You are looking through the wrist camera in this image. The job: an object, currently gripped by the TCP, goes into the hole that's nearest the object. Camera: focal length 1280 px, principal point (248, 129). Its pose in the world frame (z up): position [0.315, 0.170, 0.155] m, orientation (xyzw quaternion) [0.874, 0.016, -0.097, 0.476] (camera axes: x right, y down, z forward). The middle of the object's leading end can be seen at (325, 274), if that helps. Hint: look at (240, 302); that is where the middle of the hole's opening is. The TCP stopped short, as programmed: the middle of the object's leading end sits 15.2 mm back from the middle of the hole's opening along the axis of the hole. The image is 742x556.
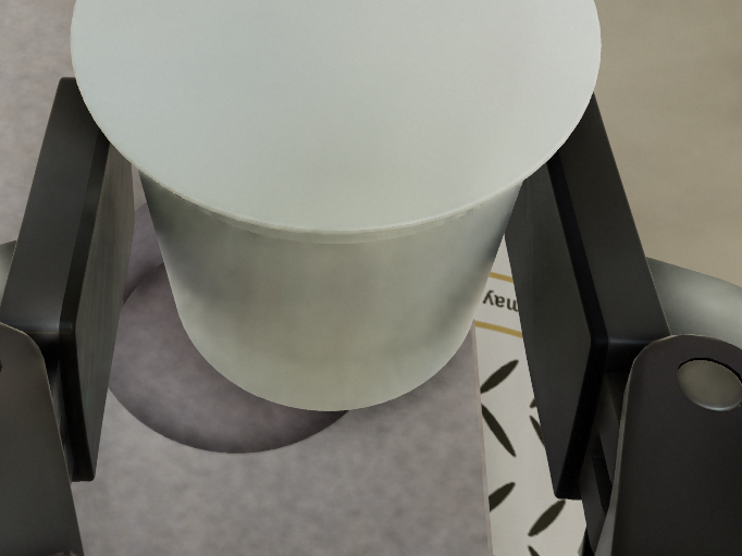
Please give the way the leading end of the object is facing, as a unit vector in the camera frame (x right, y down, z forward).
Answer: [0.03, 0.64, 0.77]
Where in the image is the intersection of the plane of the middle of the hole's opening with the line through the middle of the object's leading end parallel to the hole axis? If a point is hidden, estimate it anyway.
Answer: (324, 325)
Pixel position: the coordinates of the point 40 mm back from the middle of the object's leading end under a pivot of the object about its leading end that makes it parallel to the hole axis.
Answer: (328, 87)
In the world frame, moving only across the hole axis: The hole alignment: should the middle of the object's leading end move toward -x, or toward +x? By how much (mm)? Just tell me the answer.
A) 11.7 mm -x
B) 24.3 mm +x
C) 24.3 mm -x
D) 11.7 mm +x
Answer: A
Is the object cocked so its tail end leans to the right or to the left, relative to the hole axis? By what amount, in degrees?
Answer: Right, 1°
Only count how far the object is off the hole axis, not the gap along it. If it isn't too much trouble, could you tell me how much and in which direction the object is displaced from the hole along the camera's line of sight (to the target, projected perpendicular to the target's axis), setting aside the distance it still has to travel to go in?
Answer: 3.9 mm toward the camera
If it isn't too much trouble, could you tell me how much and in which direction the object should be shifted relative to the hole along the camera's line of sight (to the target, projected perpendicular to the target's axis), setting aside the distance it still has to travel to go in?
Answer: 3.9 mm away from the camera
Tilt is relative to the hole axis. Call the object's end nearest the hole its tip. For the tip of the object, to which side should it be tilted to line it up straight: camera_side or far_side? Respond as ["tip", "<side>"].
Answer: ["tip", "far_side"]
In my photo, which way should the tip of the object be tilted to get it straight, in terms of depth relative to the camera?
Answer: Away from the camera
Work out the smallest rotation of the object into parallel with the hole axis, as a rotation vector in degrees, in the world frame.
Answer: [7, 0, -1]
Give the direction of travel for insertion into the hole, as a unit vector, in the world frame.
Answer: [-0.02, -1.00, 0.00]
